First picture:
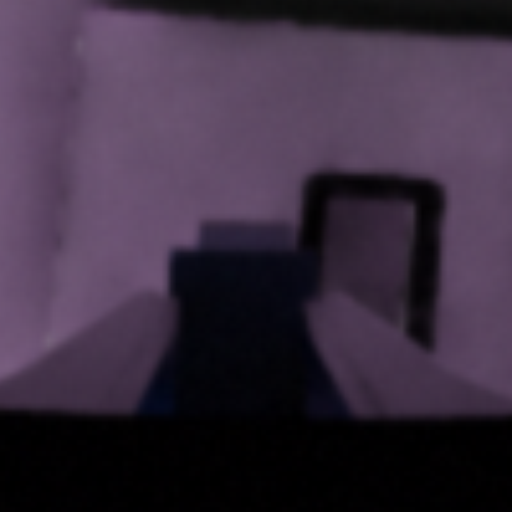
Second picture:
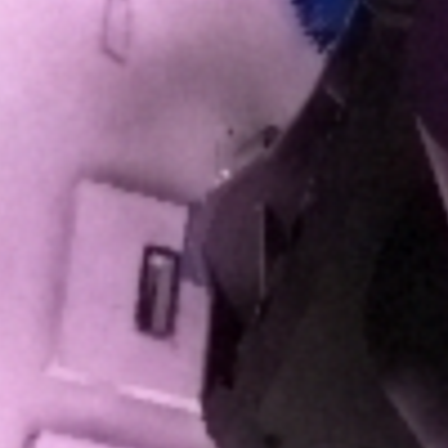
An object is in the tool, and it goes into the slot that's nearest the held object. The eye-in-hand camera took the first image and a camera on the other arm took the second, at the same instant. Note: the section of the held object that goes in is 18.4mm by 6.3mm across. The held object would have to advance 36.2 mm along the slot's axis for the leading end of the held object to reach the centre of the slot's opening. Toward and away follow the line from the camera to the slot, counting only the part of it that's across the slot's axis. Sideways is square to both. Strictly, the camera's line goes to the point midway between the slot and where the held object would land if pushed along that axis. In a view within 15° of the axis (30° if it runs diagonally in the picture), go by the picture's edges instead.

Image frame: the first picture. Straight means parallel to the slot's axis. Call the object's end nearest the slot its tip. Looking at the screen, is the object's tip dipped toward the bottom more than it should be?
No
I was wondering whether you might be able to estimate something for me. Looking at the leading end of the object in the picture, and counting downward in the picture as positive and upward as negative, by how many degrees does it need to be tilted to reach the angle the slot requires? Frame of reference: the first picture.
+13°
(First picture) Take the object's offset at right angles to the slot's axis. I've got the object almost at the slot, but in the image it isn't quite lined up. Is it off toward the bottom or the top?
top
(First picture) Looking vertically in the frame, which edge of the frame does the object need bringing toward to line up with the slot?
The bottom edge
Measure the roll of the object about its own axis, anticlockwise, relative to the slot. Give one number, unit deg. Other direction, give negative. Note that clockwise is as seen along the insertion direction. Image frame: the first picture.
4
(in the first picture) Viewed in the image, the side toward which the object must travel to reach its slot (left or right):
Right
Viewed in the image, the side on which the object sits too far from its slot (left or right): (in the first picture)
Left
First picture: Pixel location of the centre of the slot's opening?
(362, 311)
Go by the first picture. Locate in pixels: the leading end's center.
(245, 346)
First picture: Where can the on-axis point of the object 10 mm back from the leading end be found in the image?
(242, 394)
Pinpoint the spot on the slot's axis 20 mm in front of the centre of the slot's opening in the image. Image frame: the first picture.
(371, 334)
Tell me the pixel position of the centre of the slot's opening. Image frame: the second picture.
(158, 291)
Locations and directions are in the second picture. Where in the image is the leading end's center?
(195, 243)
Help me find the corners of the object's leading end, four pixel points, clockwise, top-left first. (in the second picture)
(188, 201), (212, 205), (201, 286), (177, 281)
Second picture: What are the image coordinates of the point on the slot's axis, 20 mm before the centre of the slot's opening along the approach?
(195, 271)
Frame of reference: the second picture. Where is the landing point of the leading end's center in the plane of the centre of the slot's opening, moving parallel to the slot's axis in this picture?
(126, 283)
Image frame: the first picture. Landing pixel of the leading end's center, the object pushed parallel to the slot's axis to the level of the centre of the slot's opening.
(249, 303)
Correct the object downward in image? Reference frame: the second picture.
Yes
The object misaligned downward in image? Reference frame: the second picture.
No
